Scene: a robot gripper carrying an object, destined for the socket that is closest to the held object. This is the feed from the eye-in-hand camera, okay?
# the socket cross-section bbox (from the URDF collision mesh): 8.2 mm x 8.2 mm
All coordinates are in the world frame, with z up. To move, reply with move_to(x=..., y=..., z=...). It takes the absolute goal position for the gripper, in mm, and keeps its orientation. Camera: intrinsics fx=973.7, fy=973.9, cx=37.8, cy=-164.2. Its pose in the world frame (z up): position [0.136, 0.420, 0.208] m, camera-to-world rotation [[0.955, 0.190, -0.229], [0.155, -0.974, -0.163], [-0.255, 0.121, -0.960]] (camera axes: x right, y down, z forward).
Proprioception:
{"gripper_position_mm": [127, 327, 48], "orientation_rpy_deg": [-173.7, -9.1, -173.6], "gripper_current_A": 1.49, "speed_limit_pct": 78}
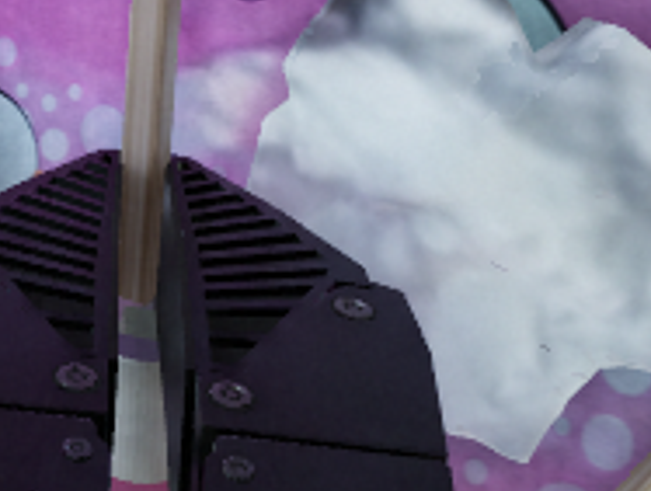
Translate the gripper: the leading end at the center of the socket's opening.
move_to(x=129, y=324, z=50)
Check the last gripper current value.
1.49 A
